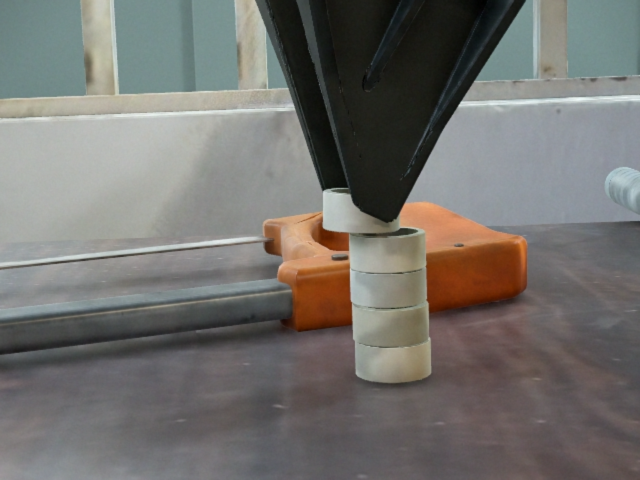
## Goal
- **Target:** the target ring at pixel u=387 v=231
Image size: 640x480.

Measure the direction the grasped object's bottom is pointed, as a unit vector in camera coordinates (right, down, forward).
[-0.02, 0.99, 0.13]
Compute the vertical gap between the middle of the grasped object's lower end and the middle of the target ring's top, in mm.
1.3
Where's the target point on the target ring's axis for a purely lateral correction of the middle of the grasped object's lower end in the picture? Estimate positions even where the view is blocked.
(387, 226)
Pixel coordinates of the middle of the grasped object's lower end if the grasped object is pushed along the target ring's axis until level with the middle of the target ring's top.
(361, 233)
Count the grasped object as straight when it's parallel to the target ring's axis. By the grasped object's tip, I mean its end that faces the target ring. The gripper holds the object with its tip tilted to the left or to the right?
The tip is tilted to the left.
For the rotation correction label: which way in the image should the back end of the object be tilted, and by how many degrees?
Left, 3°
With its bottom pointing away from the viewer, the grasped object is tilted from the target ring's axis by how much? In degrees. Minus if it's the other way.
-1
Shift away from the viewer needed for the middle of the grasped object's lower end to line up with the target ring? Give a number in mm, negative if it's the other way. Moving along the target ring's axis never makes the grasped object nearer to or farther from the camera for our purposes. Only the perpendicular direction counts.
2.4
